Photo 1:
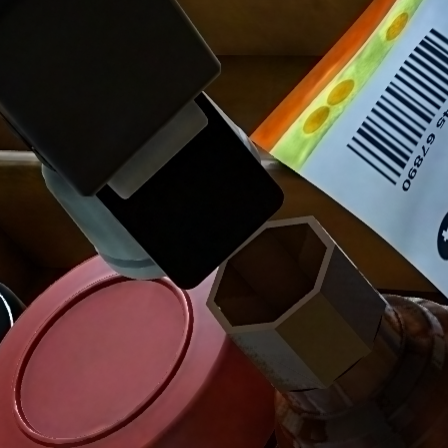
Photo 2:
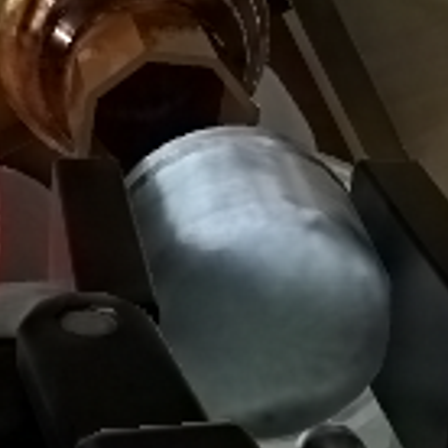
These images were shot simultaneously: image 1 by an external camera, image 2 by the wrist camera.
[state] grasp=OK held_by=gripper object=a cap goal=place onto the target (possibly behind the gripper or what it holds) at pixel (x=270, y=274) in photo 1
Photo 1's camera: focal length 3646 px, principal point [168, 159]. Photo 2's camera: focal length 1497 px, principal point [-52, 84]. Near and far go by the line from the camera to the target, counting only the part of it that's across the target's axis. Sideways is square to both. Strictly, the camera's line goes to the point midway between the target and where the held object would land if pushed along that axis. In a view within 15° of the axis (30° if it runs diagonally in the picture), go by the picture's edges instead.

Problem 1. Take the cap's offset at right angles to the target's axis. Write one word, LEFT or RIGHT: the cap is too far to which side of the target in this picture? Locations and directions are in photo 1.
LEFT
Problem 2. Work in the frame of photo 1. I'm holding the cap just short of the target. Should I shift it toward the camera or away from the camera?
I should shift it away from the camera.
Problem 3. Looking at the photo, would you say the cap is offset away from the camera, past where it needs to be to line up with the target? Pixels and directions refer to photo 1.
No
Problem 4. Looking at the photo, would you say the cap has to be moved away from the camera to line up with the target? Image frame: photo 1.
Yes
